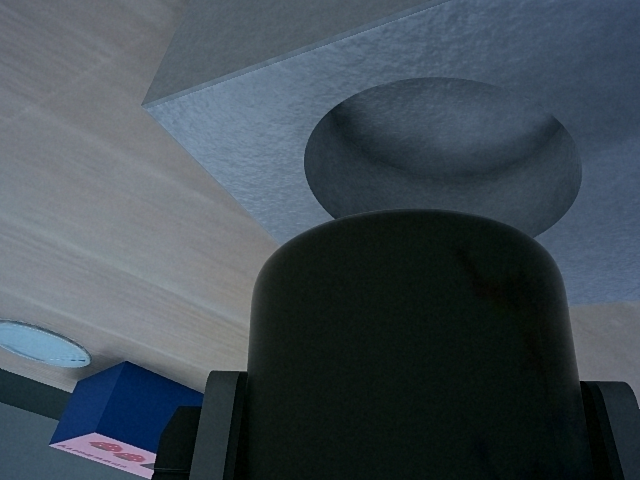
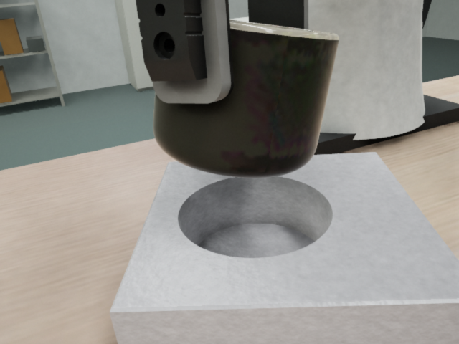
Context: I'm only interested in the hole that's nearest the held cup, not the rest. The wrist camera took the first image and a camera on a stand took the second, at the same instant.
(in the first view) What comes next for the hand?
Swing the held cup's tail end 8° left and 7° towards the camera, pivoting on its leading end. Shift the held cup 4.9 mm right and 5.3 mm away from the camera. Then guide it straight in.
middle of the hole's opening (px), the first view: x=436, y=182
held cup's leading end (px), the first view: x=403, y=267
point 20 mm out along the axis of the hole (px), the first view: x=429, y=258
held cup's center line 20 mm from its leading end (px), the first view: x=408, y=369
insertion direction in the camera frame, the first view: [0.17, -0.83, 0.54]
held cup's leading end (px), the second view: x=232, y=152
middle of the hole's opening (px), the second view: x=254, y=209
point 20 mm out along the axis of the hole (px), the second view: x=252, y=164
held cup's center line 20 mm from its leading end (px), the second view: x=239, y=98
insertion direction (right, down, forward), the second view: [0.07, 0.89, 0.44]
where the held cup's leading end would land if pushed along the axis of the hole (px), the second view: x=236, y=213
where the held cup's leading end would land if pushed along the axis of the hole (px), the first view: x=415, y=165
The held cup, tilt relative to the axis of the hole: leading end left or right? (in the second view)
left
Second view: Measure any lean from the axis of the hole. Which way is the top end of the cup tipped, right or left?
It's tipped right.
